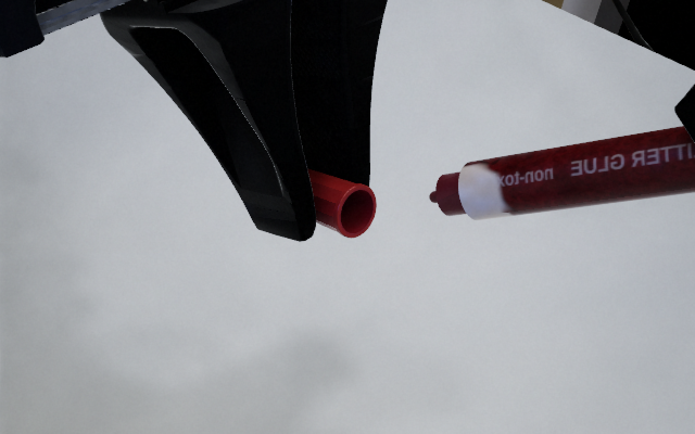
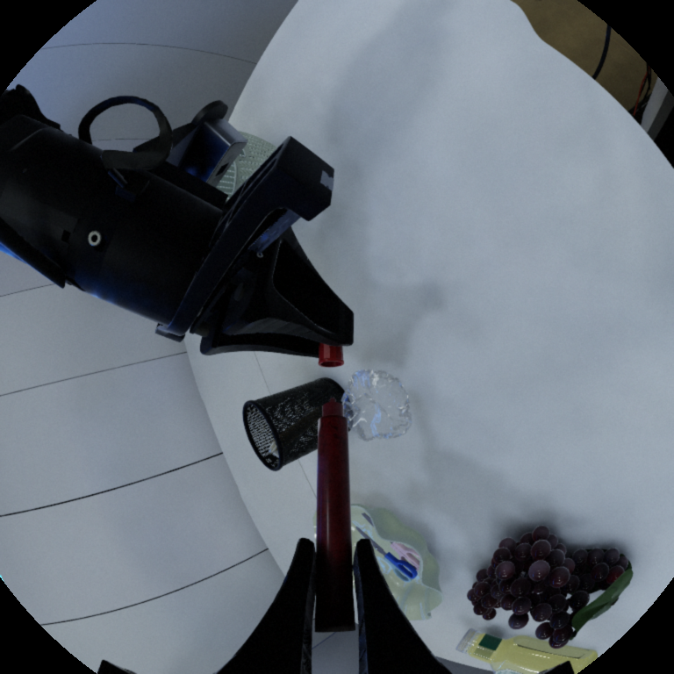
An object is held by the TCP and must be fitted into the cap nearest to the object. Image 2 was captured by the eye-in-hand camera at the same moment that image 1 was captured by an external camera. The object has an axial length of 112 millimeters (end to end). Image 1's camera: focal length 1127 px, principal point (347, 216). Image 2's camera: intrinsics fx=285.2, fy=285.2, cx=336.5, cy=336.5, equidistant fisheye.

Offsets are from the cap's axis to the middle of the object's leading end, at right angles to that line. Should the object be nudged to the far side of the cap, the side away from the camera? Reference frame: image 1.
No
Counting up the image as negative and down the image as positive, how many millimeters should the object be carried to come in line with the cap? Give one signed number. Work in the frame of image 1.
+9.7 mm
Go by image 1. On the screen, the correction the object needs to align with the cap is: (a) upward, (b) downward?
(b) downward
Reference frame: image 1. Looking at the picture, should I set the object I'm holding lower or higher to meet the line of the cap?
lower
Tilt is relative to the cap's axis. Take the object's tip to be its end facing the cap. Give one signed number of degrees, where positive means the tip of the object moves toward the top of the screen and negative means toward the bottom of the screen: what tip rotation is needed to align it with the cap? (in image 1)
22.3
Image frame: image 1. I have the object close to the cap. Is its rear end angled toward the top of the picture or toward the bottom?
Top
